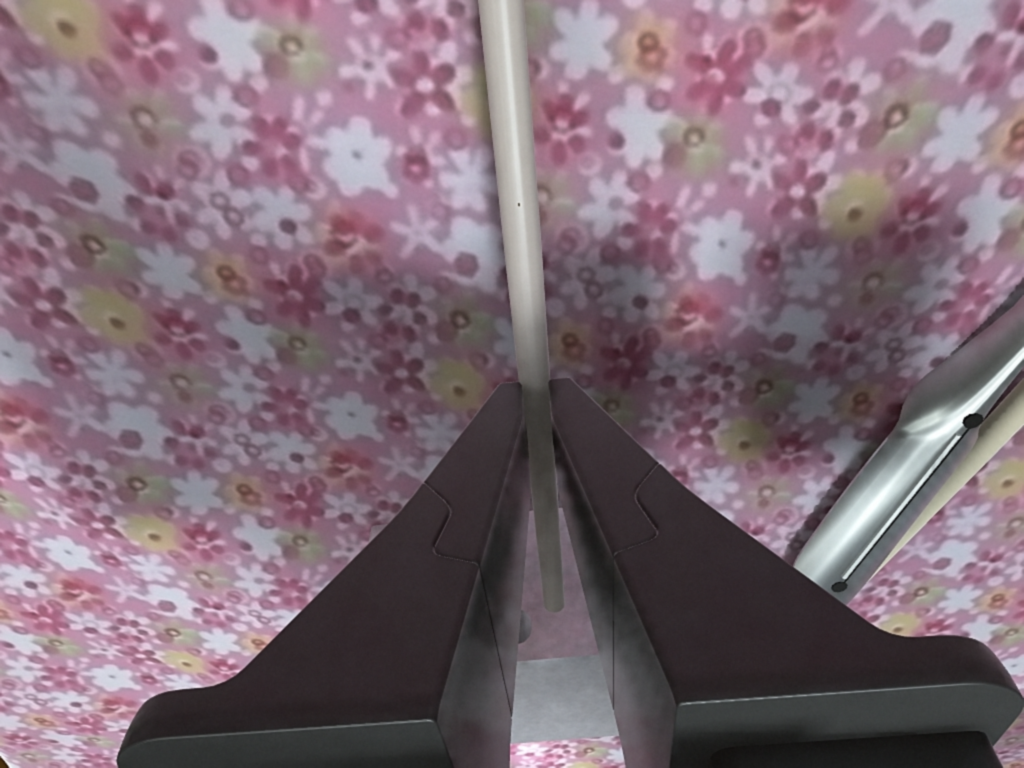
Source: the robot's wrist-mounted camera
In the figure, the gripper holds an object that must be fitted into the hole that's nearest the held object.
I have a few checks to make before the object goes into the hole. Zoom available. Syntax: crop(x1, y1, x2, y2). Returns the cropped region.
crop(480, 500, 690, 710)
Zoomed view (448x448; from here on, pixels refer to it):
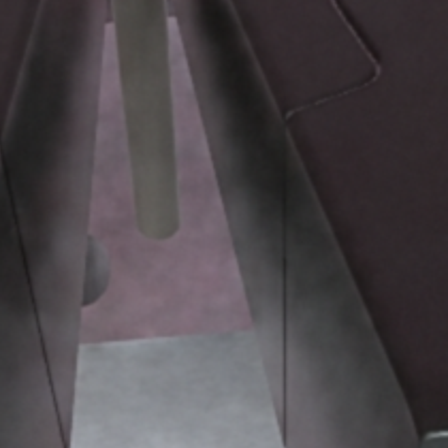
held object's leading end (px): (158, 226)
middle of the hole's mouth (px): (66, 270)
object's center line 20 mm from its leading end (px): (144, 66)
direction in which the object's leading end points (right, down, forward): [0.09, 0.88, 0.47]
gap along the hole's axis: 9.5 mm
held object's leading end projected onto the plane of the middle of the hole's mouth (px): (165, 282)
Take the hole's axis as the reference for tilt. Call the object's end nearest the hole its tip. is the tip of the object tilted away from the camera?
no
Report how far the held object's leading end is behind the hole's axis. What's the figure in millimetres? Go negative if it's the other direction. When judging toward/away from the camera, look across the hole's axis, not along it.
-3.2
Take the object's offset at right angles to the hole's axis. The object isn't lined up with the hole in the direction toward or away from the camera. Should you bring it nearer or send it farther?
Farther
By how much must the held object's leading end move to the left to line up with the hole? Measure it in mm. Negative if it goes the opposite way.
9.9
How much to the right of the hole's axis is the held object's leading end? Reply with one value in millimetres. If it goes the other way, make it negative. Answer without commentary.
9.9
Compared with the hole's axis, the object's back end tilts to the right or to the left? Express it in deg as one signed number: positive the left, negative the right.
-2
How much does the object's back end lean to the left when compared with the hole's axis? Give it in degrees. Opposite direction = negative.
-2
